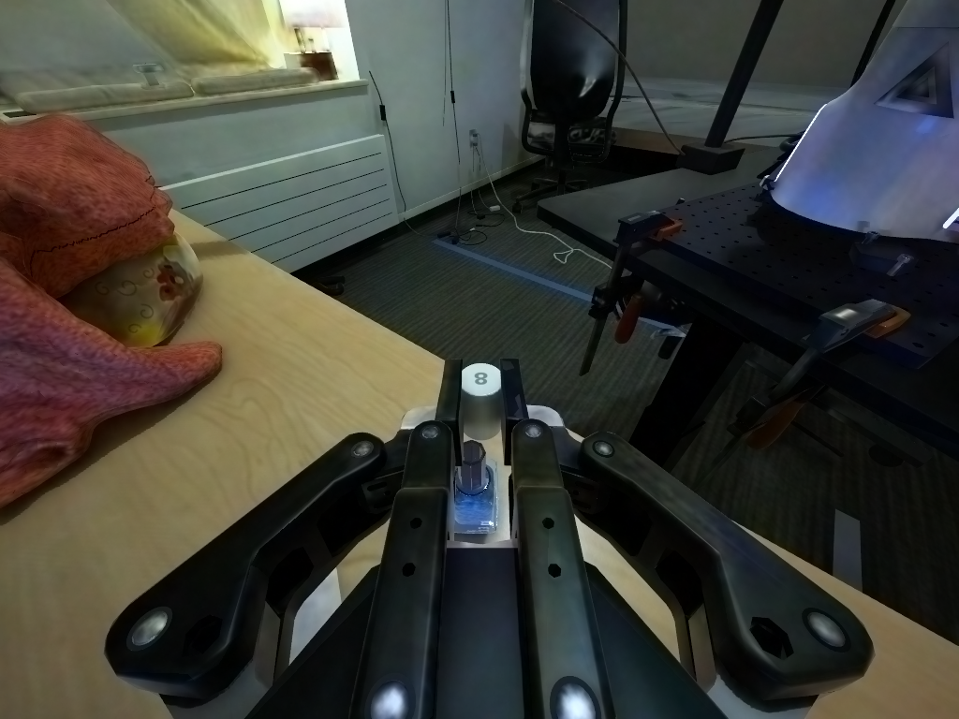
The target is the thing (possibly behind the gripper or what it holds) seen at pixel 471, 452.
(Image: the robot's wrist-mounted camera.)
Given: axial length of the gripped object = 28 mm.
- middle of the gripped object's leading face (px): [481, 422]
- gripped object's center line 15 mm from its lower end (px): [481, 400]
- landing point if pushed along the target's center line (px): [481, 447]
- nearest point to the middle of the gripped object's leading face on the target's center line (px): [470, 427]
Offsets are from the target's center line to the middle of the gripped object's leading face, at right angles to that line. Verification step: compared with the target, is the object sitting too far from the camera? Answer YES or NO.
YES
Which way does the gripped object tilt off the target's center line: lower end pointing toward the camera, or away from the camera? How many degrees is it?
1 degree toward
